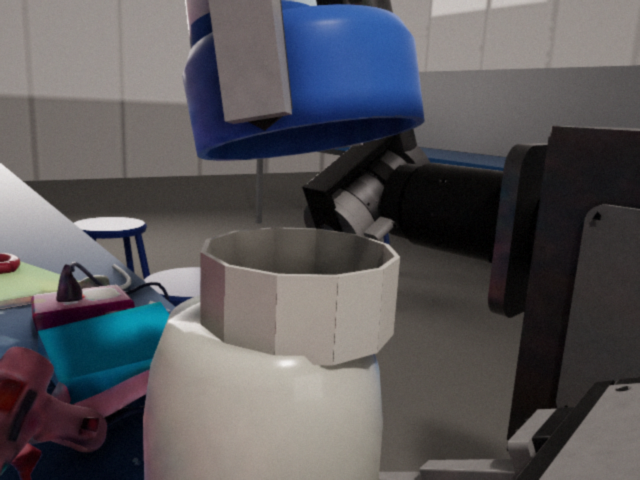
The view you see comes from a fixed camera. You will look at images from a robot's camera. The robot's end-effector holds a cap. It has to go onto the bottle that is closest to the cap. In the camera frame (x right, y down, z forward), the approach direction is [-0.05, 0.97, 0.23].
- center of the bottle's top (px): (300, 247)
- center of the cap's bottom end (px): (311, 140)
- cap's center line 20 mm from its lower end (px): (299, 65)
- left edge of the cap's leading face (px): (198, 157)
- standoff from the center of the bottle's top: 29 mm
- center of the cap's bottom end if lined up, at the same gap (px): (304, 141)
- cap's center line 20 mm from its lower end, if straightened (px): (314, 62)
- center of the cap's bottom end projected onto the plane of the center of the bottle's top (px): (306, 246)
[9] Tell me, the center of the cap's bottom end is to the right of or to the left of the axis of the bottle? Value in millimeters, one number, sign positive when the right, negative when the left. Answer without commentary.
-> 2
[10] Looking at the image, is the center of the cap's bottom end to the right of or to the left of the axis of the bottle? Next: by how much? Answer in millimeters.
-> right, 2 mm
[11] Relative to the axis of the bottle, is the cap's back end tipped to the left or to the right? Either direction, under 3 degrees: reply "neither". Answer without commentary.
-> left
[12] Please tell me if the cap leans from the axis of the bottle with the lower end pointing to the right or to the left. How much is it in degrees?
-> right, 11 degrees
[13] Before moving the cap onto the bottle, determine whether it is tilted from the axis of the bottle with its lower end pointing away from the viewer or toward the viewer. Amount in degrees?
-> toward, 10 degrees
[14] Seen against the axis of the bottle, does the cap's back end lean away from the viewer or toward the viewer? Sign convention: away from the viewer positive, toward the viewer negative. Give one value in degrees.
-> 10
